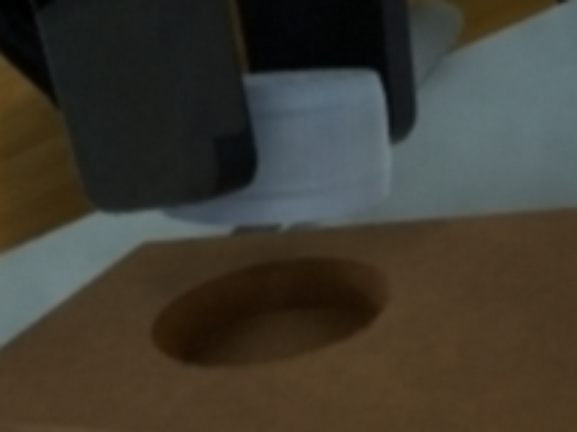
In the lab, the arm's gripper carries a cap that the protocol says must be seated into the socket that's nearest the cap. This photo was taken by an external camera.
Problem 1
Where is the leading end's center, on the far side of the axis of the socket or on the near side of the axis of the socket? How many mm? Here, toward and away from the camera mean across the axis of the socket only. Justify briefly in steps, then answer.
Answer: Leading end at (271, 195), socket at (268, 304)
Gap along the axis ≈ 11.6 mm
Pushed straight in, it lands at (288, 283)
Its miss has a component of 16.5 px to the far side
Scale that way ≈ 2.99 px/mm
Offset = 16.5 / 2.99 = 5.5 mm
=> 5.5 mm to the far side
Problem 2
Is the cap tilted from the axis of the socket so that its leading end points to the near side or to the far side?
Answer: Near side
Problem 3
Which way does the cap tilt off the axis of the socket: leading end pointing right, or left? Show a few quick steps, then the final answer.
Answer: Leading end at (271, 195)
10 mm back along its center line: (267, 107)
If it were straight, that would be at (255, 109)
The difference has a component of 12.5 px right
At about 8.75 px/mm, that's 12.5 / 8.75 = 1.4 mm
Its tail end leans asin(1.4 / 10) = 8° that way, so its leading end points left
=> Left
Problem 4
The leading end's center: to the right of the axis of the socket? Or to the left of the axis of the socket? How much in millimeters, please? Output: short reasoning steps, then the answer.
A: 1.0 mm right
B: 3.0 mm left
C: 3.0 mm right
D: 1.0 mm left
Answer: Leading end at (271, 195), socket at (268, 304)
Gap along the axis ≈ 11.6 mm
Pushed straight in, it lands at (288, 283)
Its miss has a component of 23.4 px right
Scale that way ≈ 7.86 px/mm
Offset = 23.4 / 7.86 = 3.0 mm
=> C
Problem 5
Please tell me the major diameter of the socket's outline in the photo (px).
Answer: 246
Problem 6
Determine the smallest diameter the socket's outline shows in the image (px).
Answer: 98
